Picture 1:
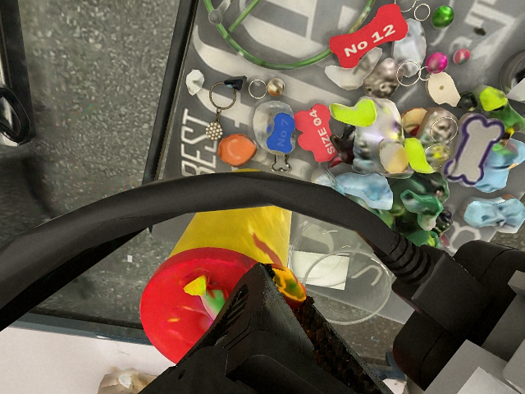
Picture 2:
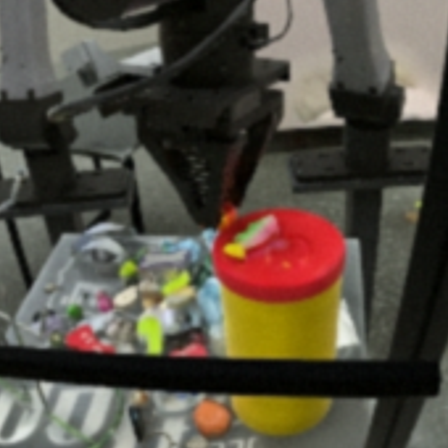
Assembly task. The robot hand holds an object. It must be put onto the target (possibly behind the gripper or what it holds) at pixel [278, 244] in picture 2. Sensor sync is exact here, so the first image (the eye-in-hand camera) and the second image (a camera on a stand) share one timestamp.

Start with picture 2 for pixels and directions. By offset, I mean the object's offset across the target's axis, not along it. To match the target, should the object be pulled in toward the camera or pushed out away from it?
Pulled in
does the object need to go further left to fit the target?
no
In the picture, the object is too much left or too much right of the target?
Too much left
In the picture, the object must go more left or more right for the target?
More right
